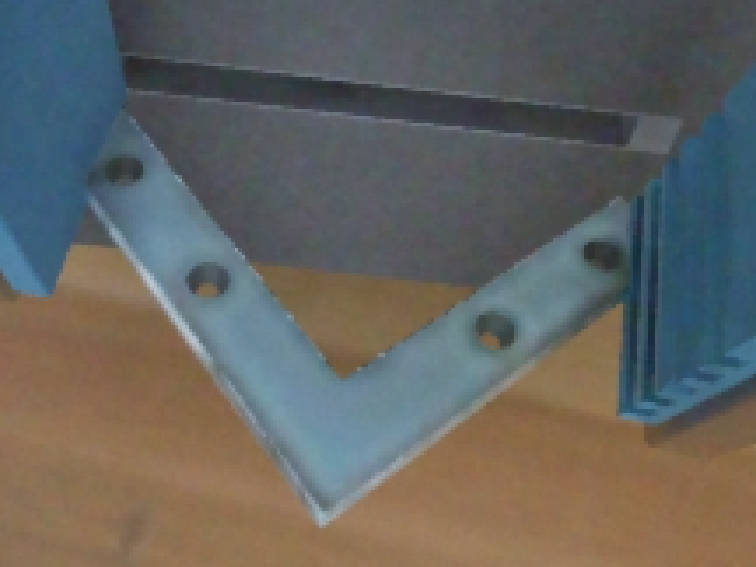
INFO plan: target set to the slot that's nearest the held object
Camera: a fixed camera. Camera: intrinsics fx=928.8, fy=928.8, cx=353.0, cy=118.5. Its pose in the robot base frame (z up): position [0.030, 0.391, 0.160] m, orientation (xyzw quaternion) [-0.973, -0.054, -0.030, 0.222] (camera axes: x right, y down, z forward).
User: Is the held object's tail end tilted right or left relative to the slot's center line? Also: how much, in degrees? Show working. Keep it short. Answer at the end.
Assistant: Leading end at (371, 156)
30 mm back along its center line: (331, 454)
If it were straight, that would be at (355, 446)
The difference has a component of 24.3 px left
At about 13.6 px/mm, that's 24.3 / 13.6 = 1.8 mm
Its tail end leans asin(1.8 / 30) = 3° that way, so its leading end points right
Final answer: 3° left
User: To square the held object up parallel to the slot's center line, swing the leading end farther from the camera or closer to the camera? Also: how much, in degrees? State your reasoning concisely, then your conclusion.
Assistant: Leading end at (371, 156)
30 mm back along its center line: (331, 454)
If it were straight, that would be at (355, 446)
The difference has a component of 11.1 px farther from the camera
At about 6.78 px/mm, that's 11.1 / 6.78 = 1.6 mm
Its tail end leans asin(1.6 / 30) = 3° that way, so its leading end points closer to the camera
Final answer: 3° farther
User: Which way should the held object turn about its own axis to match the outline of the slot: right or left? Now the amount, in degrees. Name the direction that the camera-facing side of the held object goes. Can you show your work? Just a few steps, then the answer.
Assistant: Across its leading end, its midline runs from (112, 110) to (628, 203)
Matched to the slot, that would run from (112, 116) to (631, 197)
So it's rolled about 2° right
Final answer: 2° left
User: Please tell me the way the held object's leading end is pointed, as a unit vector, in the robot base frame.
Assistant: [0.05, 0.95, -0.31]
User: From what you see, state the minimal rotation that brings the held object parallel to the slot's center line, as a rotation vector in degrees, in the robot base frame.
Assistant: [-3, 1, 3]
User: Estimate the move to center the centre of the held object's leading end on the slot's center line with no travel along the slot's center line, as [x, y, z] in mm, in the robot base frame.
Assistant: [0.2, 0.1, 0.2]
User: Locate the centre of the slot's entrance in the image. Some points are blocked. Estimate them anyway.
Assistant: (377, 101)
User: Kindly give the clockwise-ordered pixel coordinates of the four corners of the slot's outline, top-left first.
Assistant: (114, 54), (640, 115), (627, 146), (117, 87)
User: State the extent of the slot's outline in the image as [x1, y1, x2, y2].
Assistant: [114, 54, 640, 146]
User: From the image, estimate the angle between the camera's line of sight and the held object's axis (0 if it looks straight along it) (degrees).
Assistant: 48
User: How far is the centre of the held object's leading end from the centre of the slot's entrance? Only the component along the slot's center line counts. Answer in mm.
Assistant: 7.9 mm
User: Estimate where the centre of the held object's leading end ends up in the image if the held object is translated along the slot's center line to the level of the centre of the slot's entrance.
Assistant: (374, 102)
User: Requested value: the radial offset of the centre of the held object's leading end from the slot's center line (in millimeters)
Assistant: 0.3
